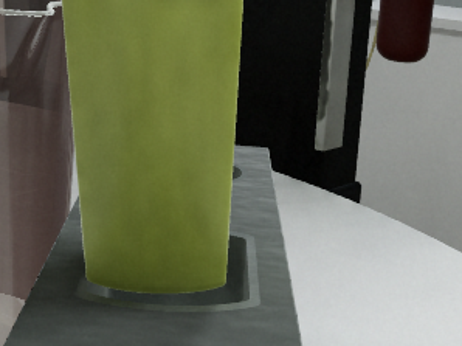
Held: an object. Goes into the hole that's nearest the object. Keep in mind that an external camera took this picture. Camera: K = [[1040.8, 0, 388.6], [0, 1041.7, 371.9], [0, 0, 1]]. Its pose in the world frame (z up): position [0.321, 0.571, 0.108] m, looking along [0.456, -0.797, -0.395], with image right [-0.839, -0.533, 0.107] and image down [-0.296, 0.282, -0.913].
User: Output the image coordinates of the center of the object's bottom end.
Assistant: (160, 260)
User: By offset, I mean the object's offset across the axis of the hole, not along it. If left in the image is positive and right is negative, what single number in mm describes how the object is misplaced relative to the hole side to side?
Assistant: +2 mm
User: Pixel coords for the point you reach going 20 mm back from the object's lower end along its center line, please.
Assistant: (160, 145)
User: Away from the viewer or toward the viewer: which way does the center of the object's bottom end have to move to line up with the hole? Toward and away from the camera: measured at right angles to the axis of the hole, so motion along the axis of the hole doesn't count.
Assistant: away
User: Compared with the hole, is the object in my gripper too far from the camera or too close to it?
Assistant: It's too close to the camera.
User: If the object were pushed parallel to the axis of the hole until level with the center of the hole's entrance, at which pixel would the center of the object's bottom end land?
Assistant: (160, 267)
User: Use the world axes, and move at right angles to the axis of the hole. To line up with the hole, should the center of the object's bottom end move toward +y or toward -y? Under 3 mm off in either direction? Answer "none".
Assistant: -y
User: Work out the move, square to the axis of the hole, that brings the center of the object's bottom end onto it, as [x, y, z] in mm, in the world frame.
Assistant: [0.3, -3.6, 0.0]
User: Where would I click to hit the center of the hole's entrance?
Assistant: (173, 262)
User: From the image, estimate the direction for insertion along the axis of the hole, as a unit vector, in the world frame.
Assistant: [0.00, 0.00, -1.00]
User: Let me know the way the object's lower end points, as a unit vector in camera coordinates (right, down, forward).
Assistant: [-0.09, 0.90, 0.43]
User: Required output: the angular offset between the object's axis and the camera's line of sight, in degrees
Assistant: 70
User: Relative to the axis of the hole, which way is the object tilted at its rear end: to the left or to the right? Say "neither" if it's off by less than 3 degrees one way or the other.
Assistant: neither
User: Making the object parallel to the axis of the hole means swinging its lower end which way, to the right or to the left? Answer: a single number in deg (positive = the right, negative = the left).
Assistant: -1
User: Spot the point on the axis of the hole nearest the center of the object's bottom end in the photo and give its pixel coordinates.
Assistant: (174, 256)
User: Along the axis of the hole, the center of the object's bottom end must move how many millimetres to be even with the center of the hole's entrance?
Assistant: 1 mm
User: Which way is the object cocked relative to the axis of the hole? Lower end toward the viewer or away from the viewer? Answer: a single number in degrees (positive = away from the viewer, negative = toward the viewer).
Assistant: +2
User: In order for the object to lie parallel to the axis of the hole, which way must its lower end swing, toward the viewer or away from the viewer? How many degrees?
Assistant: 2 degrees toward
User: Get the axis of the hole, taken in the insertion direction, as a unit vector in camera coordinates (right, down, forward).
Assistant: [-0.11, 0.91, 0.39]
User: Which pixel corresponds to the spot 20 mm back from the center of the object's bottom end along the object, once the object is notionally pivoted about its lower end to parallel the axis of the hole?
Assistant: (163, 144)
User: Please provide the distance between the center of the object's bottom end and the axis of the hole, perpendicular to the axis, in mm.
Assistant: 4
